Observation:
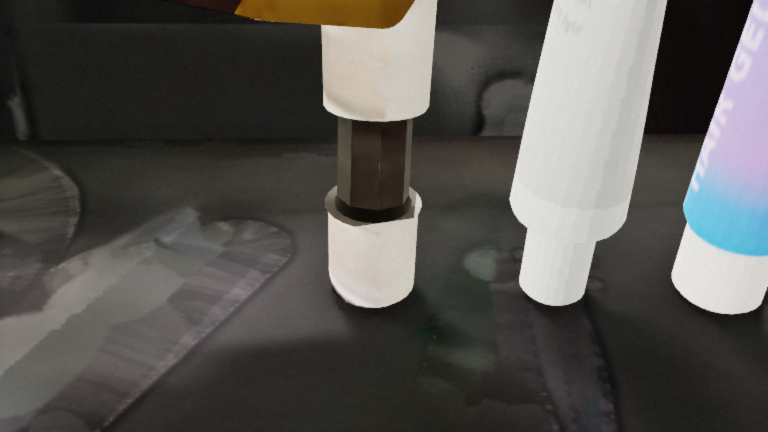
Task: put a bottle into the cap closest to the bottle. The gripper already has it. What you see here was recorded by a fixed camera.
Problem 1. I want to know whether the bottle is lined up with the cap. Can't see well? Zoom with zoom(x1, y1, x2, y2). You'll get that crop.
zoom(240, 0, 570, 330)
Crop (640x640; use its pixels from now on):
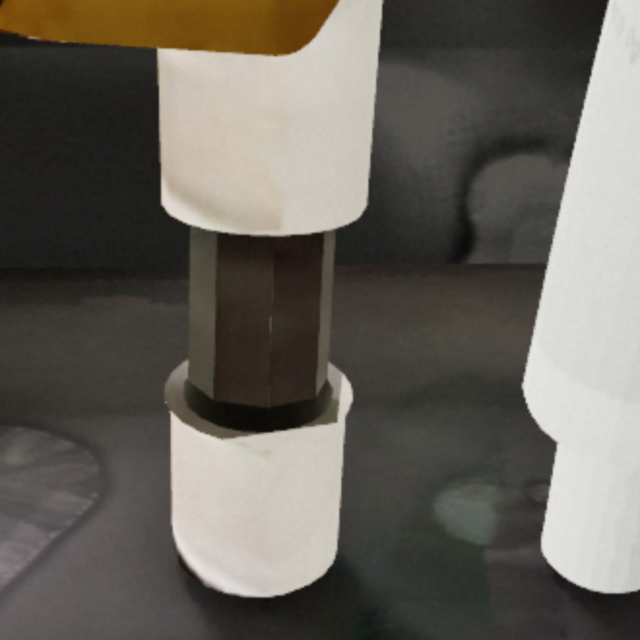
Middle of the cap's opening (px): (258, 392)
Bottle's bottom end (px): (258, 379)
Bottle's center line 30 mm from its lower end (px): (263, 141)
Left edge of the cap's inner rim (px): (182, 389)
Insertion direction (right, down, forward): [-0.04, 0.83, 0.55]
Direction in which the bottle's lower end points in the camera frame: [-0.03, 0.91, 0.42]
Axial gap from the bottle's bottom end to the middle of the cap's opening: 1.9 mm
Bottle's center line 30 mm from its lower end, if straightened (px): (266, 154)
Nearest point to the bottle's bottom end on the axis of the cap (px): (258, 379)
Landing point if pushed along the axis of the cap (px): (257, 392)
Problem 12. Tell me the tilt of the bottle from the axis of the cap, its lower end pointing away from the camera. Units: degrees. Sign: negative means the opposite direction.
-9
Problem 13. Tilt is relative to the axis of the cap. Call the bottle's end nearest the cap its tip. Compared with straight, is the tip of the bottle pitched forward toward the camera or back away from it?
The tip is pitched forward toward the camera.
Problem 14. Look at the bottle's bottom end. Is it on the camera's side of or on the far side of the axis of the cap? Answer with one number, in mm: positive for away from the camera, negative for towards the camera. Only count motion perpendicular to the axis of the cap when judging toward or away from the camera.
0.0
